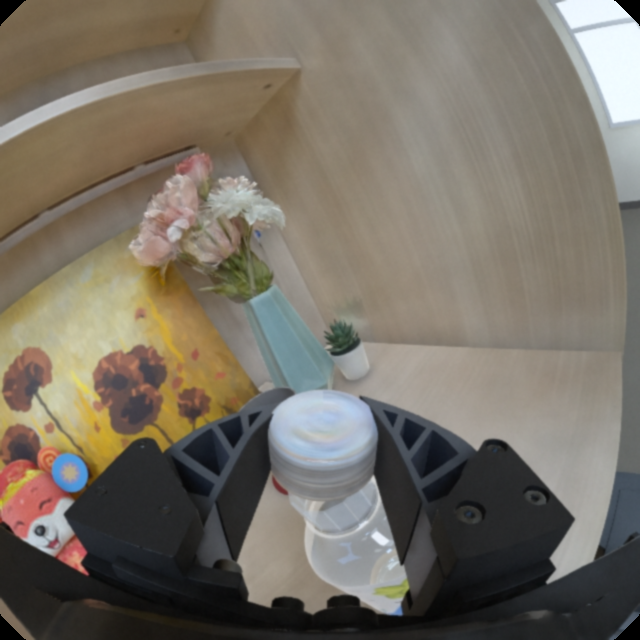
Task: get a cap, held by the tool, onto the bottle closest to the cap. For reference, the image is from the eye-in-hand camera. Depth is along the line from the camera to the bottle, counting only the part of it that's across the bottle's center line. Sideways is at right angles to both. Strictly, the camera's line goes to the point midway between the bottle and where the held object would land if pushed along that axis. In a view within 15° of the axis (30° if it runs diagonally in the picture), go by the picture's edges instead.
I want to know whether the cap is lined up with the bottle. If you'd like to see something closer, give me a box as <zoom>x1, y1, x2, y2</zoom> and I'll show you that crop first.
<zoom>210, 370, 430, 590</zoom>
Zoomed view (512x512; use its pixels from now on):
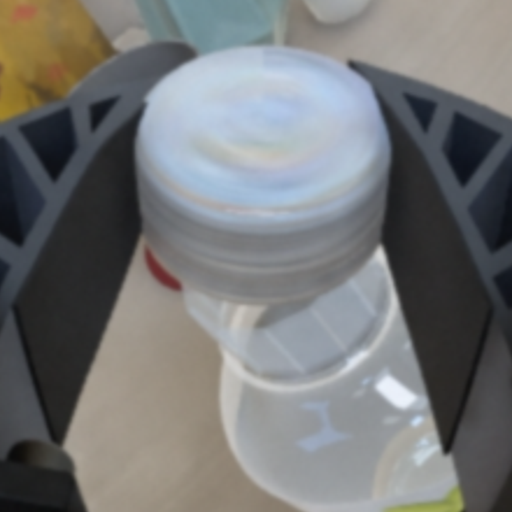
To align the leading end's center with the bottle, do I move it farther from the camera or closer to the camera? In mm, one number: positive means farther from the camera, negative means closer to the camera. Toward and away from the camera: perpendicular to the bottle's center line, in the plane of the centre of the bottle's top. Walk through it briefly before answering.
Leading end at (263, 206), bottle at (265, 255)
Gap along the axis ≈ 14.5 mm
Pushed straight on, it lands at (297, 254)
Its miss has a component of 17.2 px closer to the camera
Scale that way ≈ 3.88 px/mm
Offset = 17.2 / 3.88 = 4.4 mm
So: 4.4
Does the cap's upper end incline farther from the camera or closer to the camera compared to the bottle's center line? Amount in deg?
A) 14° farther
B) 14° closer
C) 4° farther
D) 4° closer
B
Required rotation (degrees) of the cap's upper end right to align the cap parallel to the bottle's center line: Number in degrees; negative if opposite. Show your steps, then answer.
Leading end at (263, 206)
20 mm back along its center line: (263, 120)
If it were straight, that would be at (207, 126)
The difference has a component of 47.9 px right
At about 6.64 px/mm, that's 47.9 / 6.64 = 7.2 mm
Its upper end leans asin(7.2 / 20) = 21° that way, so its leading end points left
So: -21
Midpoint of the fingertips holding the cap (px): (263, 97)
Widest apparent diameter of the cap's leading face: 248 px
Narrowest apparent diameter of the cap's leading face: 182 px
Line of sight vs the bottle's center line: 45°
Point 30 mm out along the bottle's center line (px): (185, 149)
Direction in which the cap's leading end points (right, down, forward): [0.00, 0.92, 0.39]
